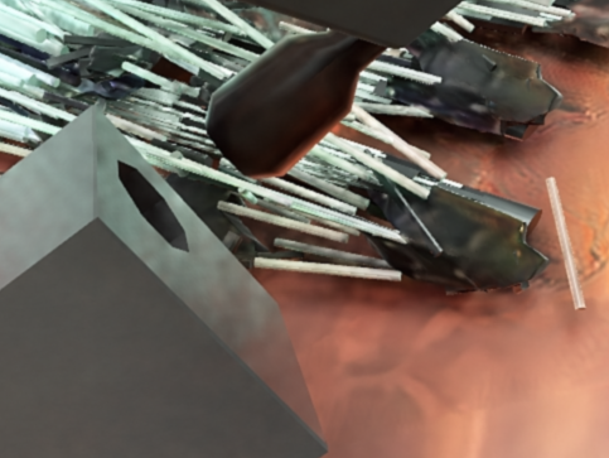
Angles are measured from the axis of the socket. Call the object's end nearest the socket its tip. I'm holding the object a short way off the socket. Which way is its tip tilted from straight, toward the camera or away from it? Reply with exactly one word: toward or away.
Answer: away
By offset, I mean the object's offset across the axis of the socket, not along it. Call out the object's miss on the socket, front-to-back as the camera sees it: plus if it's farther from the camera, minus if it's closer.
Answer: -8.4 mm
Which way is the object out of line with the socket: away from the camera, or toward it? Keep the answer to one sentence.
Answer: It is out of line toward the camera.
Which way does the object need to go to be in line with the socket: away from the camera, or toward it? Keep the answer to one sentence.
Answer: It needs to go away from the camera.
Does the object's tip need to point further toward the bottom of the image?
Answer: No
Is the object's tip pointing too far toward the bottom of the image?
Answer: Yes
